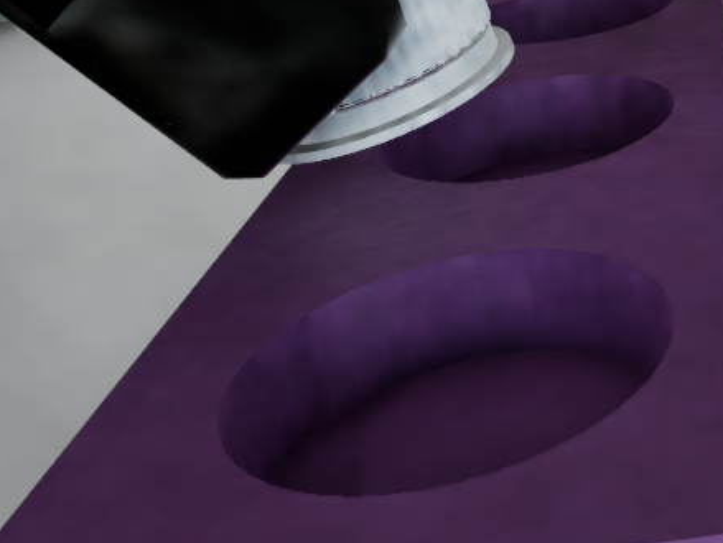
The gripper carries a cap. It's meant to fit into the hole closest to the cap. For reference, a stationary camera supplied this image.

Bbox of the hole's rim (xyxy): [379, 74, 673, 182]
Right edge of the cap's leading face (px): [515, 49]
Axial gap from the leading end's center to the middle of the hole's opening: 8.5 mm
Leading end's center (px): [388, 97]
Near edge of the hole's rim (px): [546, 172]

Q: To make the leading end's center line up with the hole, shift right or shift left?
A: Right

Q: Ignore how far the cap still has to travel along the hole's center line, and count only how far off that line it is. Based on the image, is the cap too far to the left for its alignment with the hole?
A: Yes

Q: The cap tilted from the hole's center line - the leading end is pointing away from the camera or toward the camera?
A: Away

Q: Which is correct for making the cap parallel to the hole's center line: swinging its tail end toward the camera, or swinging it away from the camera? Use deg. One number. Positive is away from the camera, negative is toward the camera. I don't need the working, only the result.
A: 2
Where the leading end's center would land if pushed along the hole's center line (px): [404, 174]

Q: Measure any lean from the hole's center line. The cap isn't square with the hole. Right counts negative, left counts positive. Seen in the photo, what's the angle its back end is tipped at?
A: 11°

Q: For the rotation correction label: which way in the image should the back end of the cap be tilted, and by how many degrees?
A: Right, 11°

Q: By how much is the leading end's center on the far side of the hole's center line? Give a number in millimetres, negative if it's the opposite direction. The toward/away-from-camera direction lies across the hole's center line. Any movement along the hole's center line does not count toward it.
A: -8.4

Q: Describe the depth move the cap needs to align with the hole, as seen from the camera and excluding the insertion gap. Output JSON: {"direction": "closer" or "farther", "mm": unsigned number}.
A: {"direction": "farther", "mm": 8.4}
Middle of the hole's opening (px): [529, 122]
